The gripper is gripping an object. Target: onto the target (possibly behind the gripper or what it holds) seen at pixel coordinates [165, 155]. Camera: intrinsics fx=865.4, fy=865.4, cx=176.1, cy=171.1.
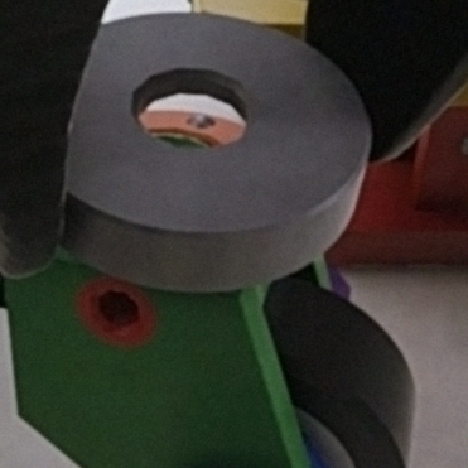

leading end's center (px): (189, 164)
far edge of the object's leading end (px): (191, 65)
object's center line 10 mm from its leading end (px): (194, 108)
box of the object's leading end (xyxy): [20, 65, 356, 295]
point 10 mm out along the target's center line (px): (165, 99)
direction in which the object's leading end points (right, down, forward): [-0.06, 0.73, 0.68]
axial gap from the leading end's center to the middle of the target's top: 8.7 mm
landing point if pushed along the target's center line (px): (187, 216)
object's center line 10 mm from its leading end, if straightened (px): (191, 99)

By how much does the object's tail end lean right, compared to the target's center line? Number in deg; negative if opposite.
2

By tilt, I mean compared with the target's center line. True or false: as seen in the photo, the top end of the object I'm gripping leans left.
False

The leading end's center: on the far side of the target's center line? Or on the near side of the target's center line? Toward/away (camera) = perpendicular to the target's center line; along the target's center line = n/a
near side

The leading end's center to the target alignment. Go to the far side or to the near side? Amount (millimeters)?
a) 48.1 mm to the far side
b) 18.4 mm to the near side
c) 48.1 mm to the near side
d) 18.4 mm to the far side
d

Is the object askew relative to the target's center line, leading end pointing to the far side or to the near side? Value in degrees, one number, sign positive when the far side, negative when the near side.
13

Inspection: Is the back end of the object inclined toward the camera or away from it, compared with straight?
The back end is inclined 13° toward the camera.
